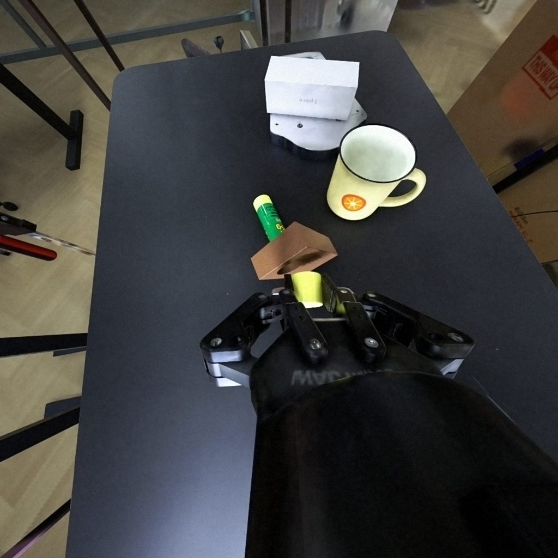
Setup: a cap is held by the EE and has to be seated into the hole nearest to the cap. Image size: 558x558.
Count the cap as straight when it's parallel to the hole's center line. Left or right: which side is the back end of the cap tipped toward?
Left
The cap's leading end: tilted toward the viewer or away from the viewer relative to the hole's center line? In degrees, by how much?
8 deg away
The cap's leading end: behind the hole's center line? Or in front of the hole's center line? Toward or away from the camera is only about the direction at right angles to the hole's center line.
in front
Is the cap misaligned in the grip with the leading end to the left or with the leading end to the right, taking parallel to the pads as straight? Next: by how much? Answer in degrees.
1 deg right
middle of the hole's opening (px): (289, 268)
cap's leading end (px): (305, 276)
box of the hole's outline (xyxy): [276, 261, 302, 274]
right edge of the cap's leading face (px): (320, 275)
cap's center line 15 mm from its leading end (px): (306, 290)
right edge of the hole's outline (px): (302, 262)
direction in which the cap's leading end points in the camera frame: [0.00, -0.95, 0.31]
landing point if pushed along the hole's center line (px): (298, 260)
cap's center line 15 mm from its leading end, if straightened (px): (311, 289)
